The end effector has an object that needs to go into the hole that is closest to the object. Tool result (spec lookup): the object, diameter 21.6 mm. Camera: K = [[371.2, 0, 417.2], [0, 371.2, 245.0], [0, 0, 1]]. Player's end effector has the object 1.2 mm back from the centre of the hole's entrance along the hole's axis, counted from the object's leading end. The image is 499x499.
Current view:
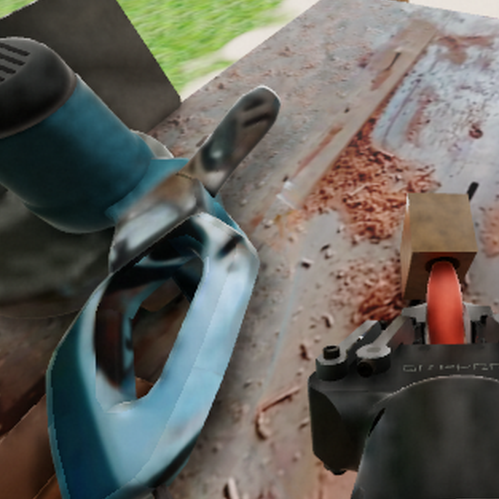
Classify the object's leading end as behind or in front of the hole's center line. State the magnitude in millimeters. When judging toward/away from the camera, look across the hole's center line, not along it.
Unclear from this view: somewhere between 7.0 mm in front and 3.0 mm behind. I'd look again from closer, or from another side.
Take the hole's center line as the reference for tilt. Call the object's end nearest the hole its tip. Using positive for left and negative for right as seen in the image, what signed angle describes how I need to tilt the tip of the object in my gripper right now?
3°
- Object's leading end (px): (442, 266)
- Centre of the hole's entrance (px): (442, 265)
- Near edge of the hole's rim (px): (441, 256)
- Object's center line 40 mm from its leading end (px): (445, 323)
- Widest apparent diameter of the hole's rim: 37 px
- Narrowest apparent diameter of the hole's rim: 17 px
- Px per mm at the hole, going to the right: 1.5
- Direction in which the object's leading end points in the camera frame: [-0.01, -0.81, 0.58]
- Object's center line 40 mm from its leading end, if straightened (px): (449, 325)
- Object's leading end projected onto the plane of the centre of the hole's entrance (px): (442, 265)
